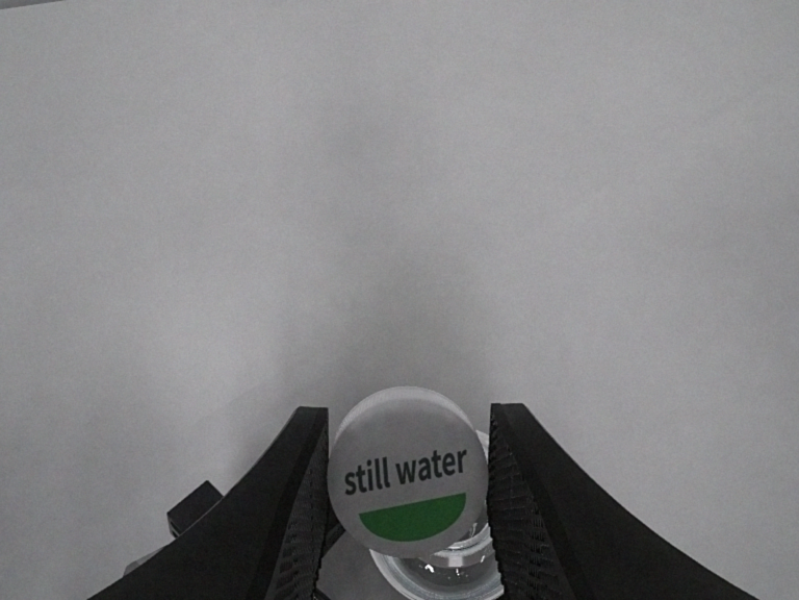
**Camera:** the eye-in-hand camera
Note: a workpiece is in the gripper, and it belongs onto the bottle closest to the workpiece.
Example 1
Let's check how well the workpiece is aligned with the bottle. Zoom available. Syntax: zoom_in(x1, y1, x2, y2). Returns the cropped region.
zoom_in(270, 280, 590, 600)
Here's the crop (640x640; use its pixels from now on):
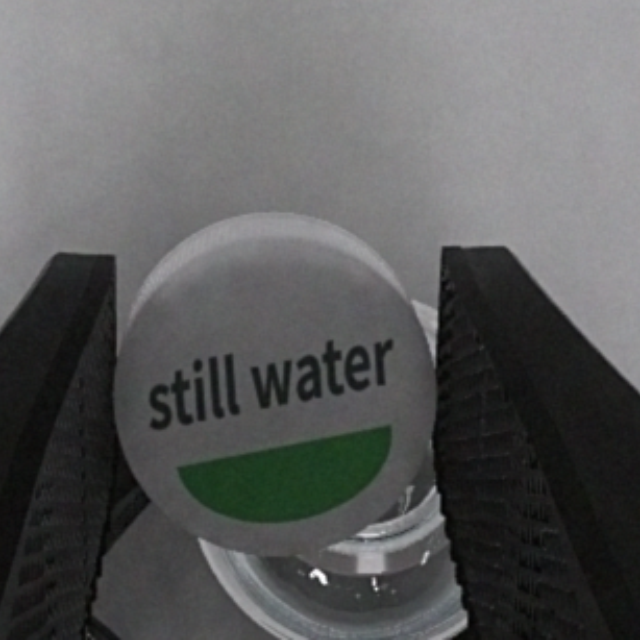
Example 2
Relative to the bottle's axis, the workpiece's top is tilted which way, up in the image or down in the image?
Down
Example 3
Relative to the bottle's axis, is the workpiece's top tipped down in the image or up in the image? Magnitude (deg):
Down, 26 deg
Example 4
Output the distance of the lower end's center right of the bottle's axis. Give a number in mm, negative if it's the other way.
-9
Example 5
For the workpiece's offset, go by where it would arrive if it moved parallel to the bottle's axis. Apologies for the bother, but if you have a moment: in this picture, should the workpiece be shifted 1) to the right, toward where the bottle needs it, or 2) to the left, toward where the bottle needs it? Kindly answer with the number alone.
1
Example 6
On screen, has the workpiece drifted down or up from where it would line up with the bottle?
Up
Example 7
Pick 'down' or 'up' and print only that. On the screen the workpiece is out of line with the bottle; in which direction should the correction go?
down
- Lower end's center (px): (272, 361)
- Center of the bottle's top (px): (359, 421)
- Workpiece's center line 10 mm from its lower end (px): (275, 393)
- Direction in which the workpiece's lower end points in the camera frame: [-0.02, -0.04, 1.00]
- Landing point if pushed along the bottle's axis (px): (280, 381)
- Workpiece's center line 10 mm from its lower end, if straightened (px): (265, 346)
